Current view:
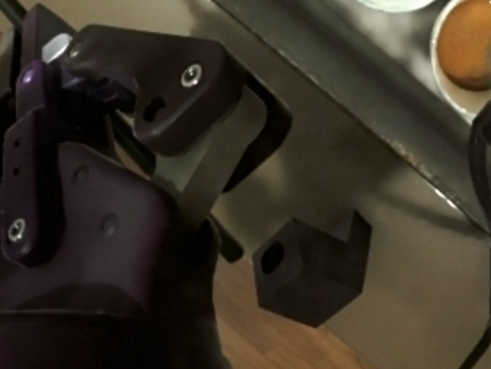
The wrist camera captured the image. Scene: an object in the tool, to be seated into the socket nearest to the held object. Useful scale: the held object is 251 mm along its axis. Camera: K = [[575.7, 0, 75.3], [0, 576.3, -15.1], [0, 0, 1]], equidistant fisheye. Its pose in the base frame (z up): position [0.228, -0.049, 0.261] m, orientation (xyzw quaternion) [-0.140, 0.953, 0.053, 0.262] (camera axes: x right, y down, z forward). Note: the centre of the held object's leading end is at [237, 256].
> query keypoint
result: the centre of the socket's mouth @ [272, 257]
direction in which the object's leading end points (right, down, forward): [0.66, 0.75, -0.03]
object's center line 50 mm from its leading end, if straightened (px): [127, 204]
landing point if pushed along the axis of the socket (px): [265, 269]

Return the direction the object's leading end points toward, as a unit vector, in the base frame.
[-0.78, 0.55, -0.29]

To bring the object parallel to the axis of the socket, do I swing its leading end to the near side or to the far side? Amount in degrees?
0°

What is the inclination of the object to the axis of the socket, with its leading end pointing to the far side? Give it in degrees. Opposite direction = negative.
0

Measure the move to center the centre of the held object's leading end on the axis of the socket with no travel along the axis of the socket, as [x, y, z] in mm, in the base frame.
[-0.4, -4.7, -2.2]

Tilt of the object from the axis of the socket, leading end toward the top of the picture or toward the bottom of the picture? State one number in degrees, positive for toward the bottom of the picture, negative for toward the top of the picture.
19

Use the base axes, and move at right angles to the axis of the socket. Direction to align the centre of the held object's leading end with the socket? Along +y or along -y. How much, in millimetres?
-y, 4.7 mm
